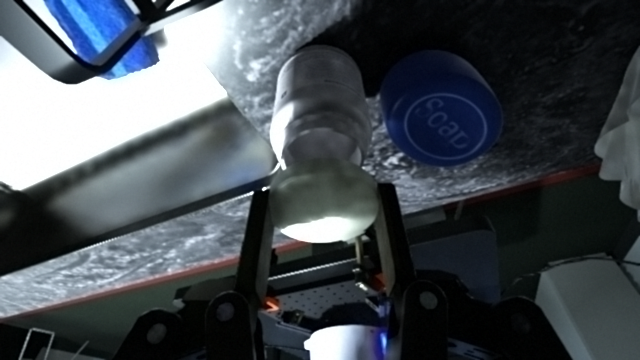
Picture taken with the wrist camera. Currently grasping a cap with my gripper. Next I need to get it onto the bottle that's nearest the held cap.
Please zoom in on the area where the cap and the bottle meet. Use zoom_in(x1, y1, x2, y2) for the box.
zoom_in(220, 100, 370, 250)
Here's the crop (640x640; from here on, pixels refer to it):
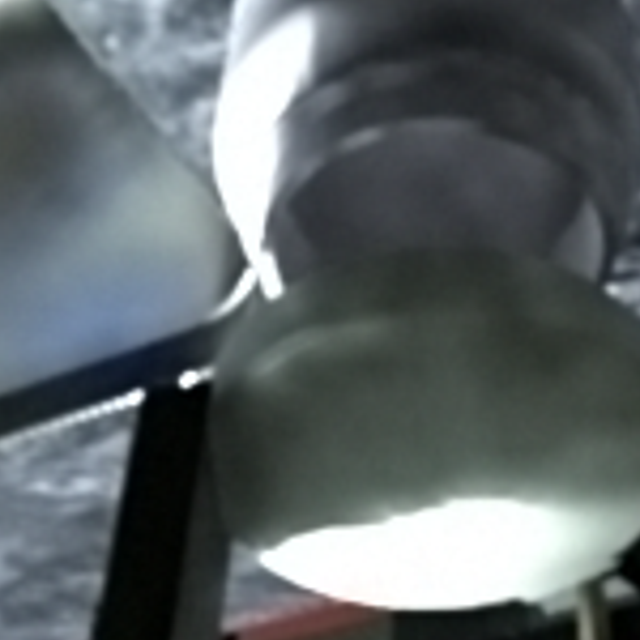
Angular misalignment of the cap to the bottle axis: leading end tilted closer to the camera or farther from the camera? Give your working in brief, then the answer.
Leading end at (439, 415)
10 mm back along its center line: (443, 501)
If it were straight, that would be at (441, 503)
The difference has a component of 2.5 px closer to the camera
At about 6.42 px/mm, that's 2.5 / 6.42 = 0.4 mm
Its tail end leans asin(0.4 / 10) = 2° that way, so its leading end points farther from the camera
=> Farther
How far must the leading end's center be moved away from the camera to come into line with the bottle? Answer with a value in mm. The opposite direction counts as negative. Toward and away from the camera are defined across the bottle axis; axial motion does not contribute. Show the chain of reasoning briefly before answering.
Leading end at (439, 415), bottle at (437, 261)
Gap along the axis ≈ 19.0 mm
Pushed straight on, it lands at (435, 272)
Its miss has a component of 11.2 px farther from the camera
Scale that way ≈ 6.84 px/mm
Offset = 11.2 / 6.84 = 1.6 mm
=> -1.6
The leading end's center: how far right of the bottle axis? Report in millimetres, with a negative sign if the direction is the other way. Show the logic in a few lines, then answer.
Leading end at (439, 415), bottle at (437, 261)
Gap along the axis ≈ 19.0 mm
Pushed straight on, it lands at (435, 272)
Its miss has a component of 2.5 px left
Scale that way ≈ 9.63 px/mm
Offset = 2.5 / 9.63 = 0.3 mm
=> -0.3
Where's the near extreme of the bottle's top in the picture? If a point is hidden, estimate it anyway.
(434, 116)
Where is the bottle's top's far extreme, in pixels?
(440, 377)
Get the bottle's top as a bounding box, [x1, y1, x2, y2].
[256, 118, 619, 377]
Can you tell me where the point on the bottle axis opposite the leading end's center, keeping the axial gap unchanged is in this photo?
(441, 404)
